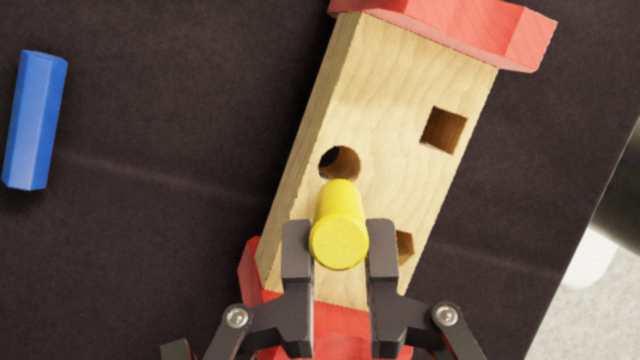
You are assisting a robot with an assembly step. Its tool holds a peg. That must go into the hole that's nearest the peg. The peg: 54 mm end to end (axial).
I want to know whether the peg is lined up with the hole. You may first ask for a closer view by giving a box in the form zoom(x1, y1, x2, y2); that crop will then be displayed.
zoom(270, 110, 480, 320)
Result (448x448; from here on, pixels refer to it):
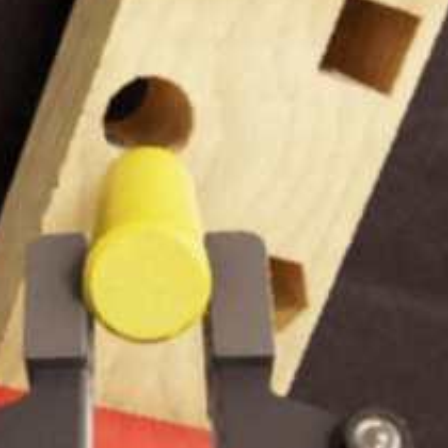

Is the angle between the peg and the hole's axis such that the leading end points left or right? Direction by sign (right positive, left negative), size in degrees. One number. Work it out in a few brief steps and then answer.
Leading end at [147, 191]
50 mm back along its center line: [146, 275]
If it were straight, that would be at [251, 315]
The difference has a component of 100.9 px left
At about 7.63 px/mm, that's 100.9 / 7.63 = 13.2 mm
Its rear end leans asin(13.2 / 50) = 15° that way, so its leading end points right
=> 15

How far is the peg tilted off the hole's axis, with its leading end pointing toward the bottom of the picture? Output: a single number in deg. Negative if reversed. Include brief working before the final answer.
Leading end at [147, 191]
50 mm back along its center line: [146, 275]
If it were straight, that would be at [251, 315]
The difference has a component of 43.4 px toward the top of the picture
At about 7.3 px/mm, that's 43.4 / 7.3 = 5.9 mm
Its rear end leans asin(5.9 / 50) = 7° that way, so its leading end points toward the bottom of the picture
=> 7

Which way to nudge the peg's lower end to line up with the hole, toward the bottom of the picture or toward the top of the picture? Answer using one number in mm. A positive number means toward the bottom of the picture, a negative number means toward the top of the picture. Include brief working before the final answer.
Leading end at [147, 191], hole at [148, 122]
Gap along the axis ≈ 6.5 mm
Pushed straight in, it lands at [137, 179]
Its miss has a component of 55.7 px toward the bottom of the picture
Scale that way ≈ 5.51 px/mm
Offset = 55.7 / 5.51 = 10.1 mm
=> -10.1
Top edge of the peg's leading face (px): [147, 145]
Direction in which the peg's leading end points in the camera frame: [0.04, -0.17, 0.98]
